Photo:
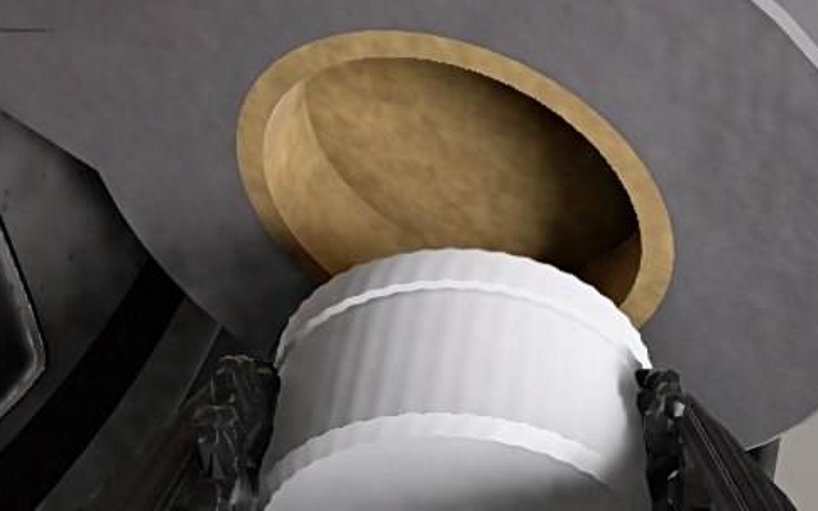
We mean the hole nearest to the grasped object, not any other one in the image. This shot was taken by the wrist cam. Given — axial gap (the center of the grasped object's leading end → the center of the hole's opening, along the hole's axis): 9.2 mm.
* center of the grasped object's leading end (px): (463, 374)
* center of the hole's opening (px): (444, 212)
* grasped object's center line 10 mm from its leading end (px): (457, 485)
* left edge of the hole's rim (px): (263, 135)
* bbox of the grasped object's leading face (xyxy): [278, 245, 651, 483]
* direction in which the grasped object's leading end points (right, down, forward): [0.06, -0.56, 0.83]
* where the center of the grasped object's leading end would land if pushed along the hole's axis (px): (494, 289)
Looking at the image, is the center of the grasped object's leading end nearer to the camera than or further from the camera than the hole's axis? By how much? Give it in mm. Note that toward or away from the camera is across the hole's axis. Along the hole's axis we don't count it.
further, 7.2 mm
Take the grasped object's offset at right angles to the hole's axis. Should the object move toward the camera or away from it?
toward
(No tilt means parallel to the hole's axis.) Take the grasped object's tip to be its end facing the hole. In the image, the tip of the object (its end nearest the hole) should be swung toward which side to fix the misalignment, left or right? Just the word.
right
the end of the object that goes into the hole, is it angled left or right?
left
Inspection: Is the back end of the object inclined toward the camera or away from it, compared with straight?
The back end is inclined 6° toward the camera.
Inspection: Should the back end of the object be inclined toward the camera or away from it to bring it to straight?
The back end should be inclined 6° away from the camera.
